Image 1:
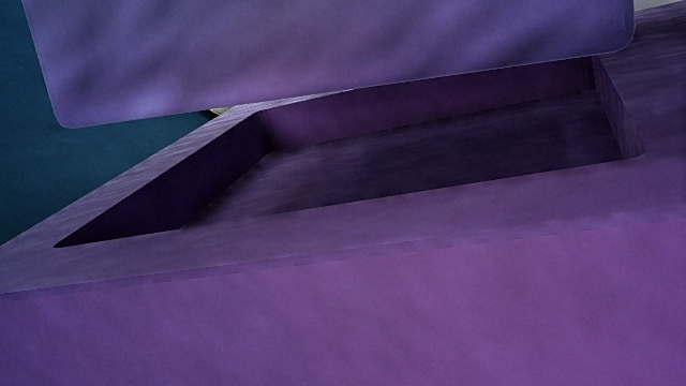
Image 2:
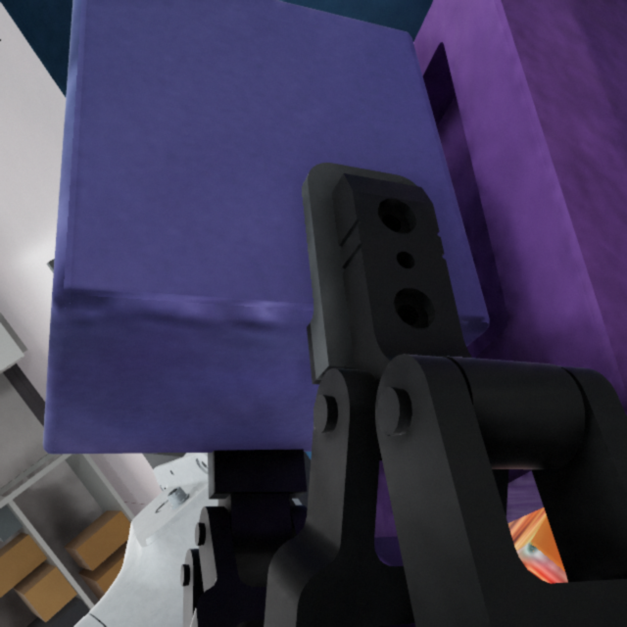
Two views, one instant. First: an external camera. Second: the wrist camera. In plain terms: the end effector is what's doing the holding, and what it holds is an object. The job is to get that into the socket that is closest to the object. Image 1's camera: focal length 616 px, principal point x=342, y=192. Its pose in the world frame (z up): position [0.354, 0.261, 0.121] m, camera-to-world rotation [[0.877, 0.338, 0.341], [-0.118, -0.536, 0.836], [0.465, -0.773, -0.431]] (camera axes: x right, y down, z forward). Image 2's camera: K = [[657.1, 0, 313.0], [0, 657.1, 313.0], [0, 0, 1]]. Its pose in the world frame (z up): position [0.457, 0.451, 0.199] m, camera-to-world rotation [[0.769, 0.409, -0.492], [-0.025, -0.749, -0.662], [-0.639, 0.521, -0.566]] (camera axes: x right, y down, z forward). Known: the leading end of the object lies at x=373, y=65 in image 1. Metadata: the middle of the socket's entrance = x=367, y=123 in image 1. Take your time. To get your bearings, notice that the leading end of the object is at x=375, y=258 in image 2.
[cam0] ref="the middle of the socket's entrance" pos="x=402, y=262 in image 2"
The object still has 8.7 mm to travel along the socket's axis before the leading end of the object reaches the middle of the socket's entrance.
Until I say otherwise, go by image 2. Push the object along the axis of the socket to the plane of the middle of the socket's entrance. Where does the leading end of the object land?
x=409, y=262
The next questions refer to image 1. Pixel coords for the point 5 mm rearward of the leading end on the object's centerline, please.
x=368, y=34
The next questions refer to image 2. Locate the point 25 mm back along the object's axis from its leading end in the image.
x=274, y=247
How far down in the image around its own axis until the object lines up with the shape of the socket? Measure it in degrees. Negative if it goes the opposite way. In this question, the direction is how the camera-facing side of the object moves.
-1
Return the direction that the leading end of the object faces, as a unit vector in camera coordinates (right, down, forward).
[0.93, 0.06, 0.37]
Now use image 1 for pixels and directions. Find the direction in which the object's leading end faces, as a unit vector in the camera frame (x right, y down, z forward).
[0.17, 0.95, 0.26]
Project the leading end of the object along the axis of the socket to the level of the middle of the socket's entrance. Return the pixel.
x=386, y=114
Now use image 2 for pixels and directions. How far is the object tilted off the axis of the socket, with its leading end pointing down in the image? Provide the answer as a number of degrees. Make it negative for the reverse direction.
-1
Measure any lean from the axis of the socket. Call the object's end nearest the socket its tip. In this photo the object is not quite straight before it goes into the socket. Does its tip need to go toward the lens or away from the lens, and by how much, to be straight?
Toward the lens, 6°
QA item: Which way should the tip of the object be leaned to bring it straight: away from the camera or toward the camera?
The tip should be leaned 6° toward the camera.
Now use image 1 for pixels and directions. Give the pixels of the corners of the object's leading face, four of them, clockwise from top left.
x=54, y=132, x=267, y=70, x=594, y=18, x=636, y=51
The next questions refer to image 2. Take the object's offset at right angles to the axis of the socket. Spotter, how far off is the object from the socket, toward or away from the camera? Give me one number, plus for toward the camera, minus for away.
+4 mm
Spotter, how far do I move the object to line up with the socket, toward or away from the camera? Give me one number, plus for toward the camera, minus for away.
-4 mm
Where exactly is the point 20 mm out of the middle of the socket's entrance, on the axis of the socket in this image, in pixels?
x=324, y=253
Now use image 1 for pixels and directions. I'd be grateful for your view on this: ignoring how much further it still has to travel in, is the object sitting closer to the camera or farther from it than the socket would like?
farther
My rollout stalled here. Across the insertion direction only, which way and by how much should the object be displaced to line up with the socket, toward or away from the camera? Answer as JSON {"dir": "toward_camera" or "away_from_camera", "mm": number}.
{"dir": "toward_camera", "mm": 3}
